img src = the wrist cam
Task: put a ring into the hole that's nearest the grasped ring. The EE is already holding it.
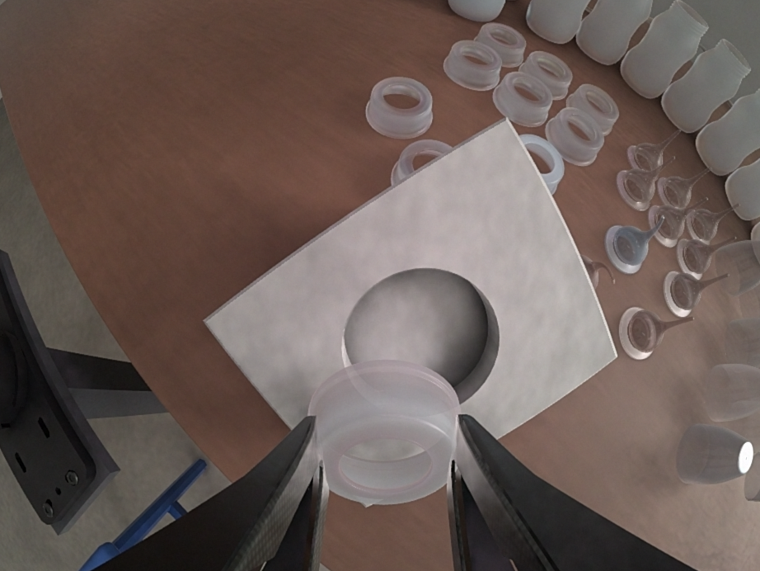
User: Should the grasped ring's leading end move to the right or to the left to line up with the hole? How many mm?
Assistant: 15.0 mm right

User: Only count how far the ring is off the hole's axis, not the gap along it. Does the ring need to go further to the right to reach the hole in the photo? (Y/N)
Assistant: Y

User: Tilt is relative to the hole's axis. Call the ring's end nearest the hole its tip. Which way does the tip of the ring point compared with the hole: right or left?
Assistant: Right

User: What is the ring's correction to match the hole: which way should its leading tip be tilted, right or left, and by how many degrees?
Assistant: Left, 3.9 degrees

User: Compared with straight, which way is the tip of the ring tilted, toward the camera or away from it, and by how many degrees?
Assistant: Toward the camera, 12.5°

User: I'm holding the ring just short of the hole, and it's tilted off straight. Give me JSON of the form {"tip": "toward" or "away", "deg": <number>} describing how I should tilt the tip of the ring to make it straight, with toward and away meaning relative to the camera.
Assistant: {"tip": "away", "deg": 12.5}

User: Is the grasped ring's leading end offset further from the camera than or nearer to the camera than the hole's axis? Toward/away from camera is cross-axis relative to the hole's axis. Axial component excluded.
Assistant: further

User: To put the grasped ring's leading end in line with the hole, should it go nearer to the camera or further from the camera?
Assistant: nearer
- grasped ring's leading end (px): [384, 418]
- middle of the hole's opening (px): [422, 348]
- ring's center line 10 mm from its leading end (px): [385, 444]
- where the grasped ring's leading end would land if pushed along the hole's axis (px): [383, 408]
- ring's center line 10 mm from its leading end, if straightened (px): [386, 438]
